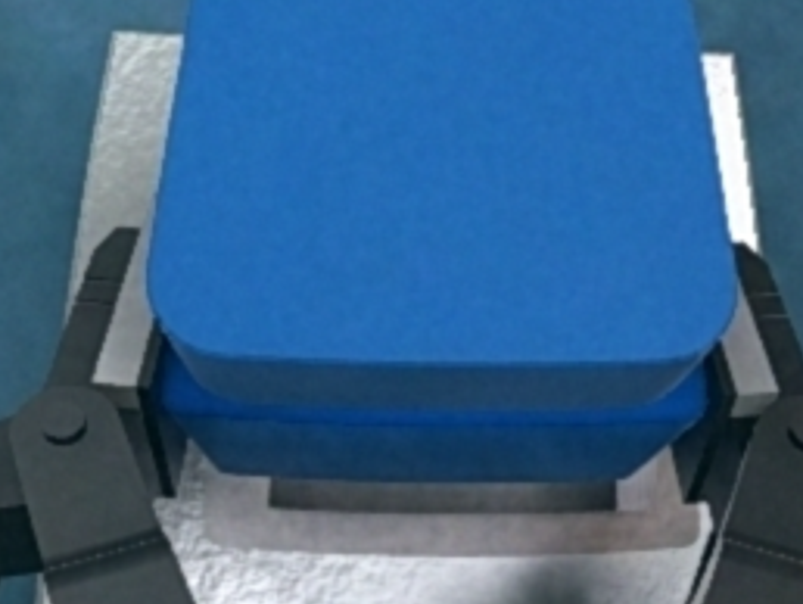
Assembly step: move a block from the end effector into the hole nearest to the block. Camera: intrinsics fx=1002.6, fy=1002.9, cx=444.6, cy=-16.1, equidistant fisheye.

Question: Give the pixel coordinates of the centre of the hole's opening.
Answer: (456, 320)
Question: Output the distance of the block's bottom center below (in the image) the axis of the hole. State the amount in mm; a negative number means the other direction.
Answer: -3.8
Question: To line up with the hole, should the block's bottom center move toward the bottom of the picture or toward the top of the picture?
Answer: down
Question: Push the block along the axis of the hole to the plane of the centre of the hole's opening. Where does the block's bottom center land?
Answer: (425, 298)
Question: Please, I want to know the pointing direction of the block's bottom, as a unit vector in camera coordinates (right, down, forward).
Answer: [-0.05, 0.62, 0.78]
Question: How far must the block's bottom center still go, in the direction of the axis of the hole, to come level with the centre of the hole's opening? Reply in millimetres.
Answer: Unclear when looking along the axis: probably 0 to 8 mm. A side view would settle it.
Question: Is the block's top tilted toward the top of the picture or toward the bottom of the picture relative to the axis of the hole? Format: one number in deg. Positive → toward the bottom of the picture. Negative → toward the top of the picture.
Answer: -5.3
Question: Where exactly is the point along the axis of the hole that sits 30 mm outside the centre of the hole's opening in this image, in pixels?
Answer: (471, 267)
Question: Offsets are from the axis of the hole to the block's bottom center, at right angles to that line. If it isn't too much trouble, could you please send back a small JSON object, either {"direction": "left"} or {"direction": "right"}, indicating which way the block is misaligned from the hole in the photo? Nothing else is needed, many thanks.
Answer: {"direction": "left"}
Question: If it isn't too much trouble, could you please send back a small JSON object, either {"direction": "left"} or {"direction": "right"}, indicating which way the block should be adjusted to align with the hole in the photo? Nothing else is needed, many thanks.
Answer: {"direction": "right"}
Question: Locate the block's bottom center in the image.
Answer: (426, 289)
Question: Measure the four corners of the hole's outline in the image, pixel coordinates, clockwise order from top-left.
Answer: (274, 137), (634, 146), (658, 508), (248, 506)
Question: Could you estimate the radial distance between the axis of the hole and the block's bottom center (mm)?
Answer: 6.3 mm
